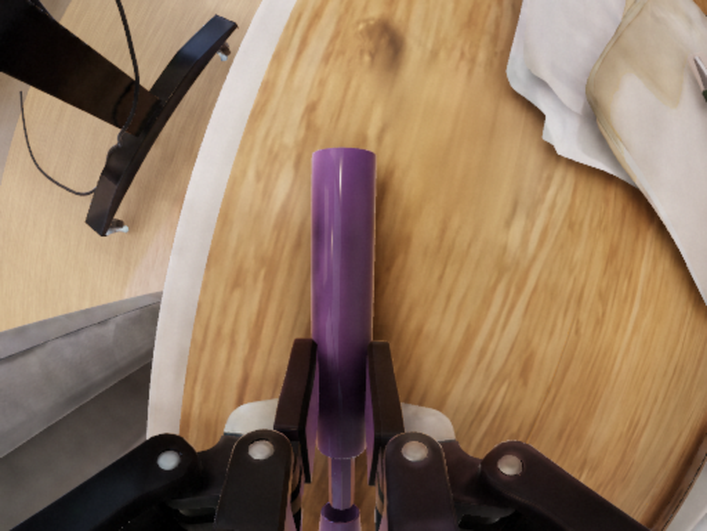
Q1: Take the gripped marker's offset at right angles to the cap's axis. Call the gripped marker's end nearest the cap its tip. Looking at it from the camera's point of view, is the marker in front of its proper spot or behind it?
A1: front
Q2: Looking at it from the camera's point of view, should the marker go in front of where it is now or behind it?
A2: behind
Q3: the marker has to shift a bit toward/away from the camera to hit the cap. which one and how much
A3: away, 2 mm
